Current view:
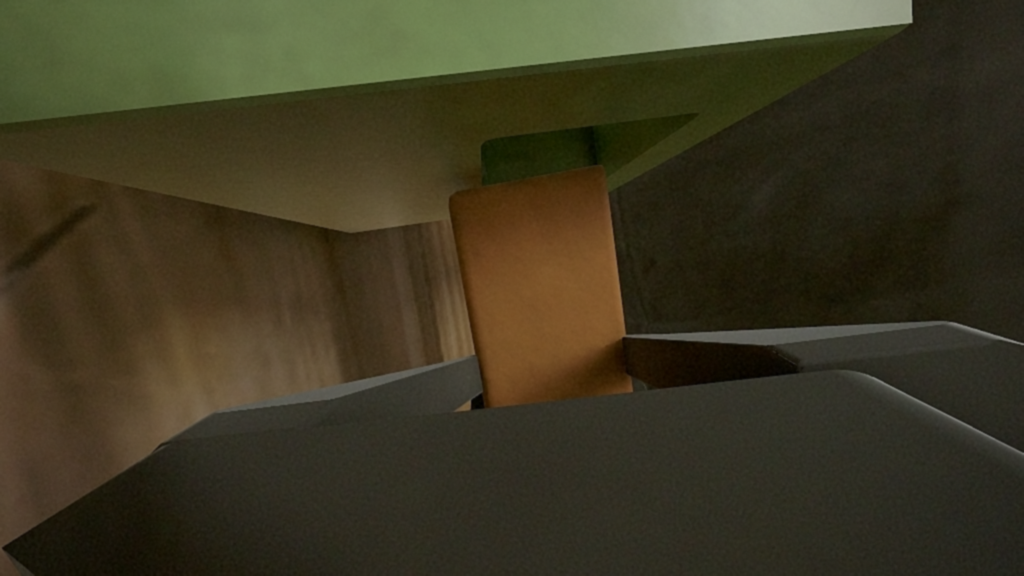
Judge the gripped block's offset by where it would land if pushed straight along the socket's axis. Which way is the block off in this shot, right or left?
It's off to the left.
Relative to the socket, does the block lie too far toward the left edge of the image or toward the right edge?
It lies too far toward the left edge.
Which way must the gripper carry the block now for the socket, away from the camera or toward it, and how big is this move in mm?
Toward the camera, 11.8 mm.
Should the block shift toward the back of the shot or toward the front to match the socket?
Toward the front
